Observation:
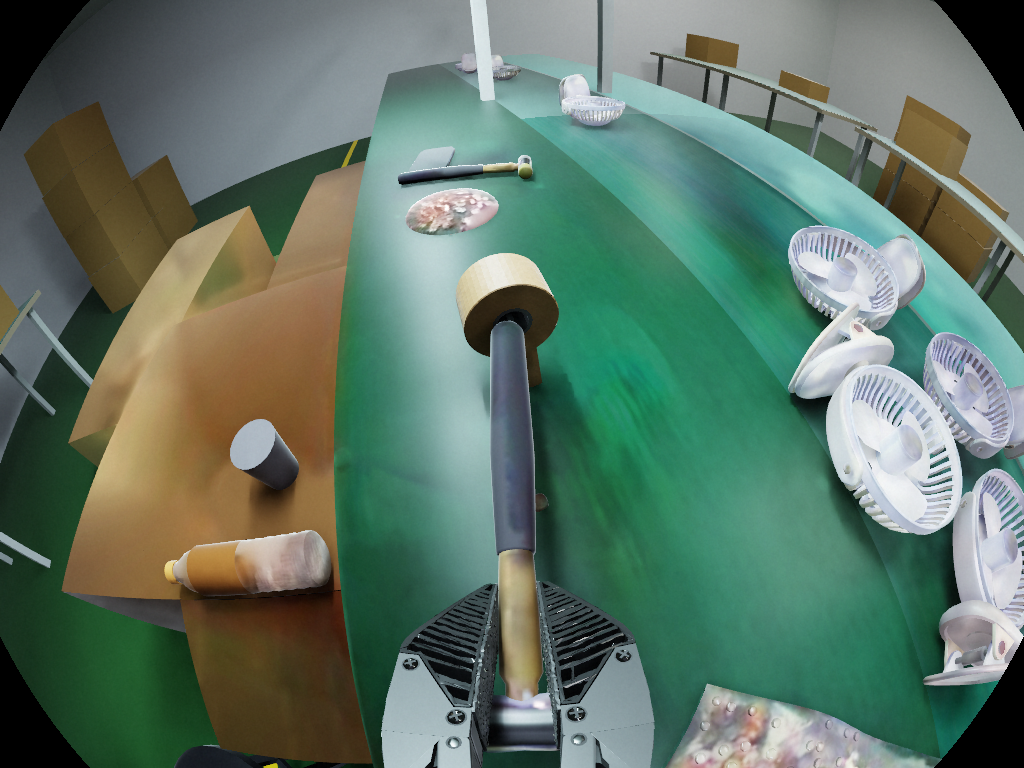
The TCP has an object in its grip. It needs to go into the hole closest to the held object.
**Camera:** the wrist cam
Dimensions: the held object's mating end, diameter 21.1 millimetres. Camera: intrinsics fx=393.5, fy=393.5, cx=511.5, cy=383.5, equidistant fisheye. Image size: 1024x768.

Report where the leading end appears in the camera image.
(507, 331)
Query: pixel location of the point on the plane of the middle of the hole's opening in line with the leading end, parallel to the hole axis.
(505, 326)
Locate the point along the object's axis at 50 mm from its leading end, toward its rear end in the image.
(509, 386)
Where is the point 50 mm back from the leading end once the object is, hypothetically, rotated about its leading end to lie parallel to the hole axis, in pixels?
(528, 390)
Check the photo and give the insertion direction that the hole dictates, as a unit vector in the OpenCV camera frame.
[-0.25, -0.75, 0.61]
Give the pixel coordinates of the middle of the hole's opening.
(512, 324)
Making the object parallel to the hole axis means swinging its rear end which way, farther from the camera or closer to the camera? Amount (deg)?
farther, 9°
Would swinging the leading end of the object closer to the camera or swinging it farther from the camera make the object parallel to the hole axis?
closer
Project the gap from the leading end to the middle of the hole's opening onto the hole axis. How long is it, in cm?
0.5 cm
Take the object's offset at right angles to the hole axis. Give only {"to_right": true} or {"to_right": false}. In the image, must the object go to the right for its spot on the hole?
{"to_right": true}
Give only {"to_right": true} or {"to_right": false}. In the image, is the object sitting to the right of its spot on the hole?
{"to_right": false}
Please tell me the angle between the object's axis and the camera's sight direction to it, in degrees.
38°
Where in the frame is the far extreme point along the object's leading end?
(510, 342)
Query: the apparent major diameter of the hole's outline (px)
33 px
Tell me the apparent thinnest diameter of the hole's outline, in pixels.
24 px
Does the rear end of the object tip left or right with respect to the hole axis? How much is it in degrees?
left, 11°
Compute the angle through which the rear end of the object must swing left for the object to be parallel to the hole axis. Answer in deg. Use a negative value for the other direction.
-11
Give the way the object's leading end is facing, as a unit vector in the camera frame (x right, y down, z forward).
[-0.03, -0.72, 0.70]
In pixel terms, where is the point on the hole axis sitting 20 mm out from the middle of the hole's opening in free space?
(520, 345)
